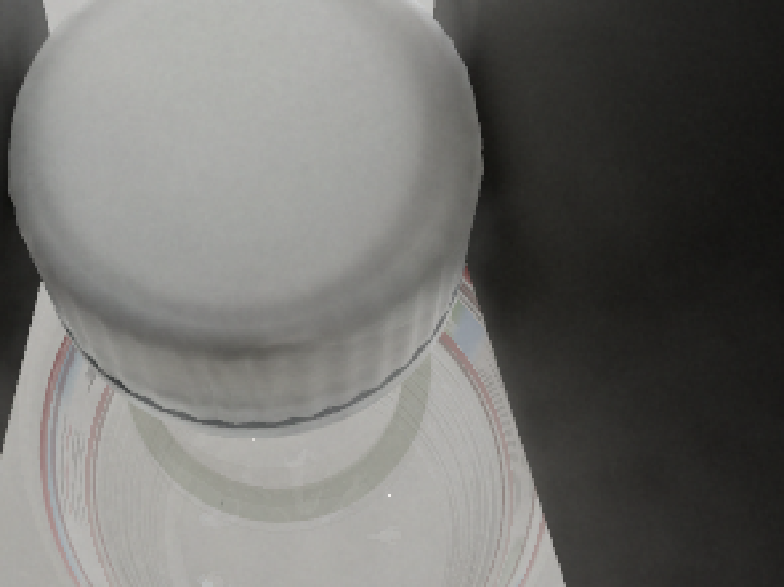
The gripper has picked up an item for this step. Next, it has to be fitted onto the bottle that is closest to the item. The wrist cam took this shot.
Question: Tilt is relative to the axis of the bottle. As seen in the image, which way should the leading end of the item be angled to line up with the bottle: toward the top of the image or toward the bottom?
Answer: top
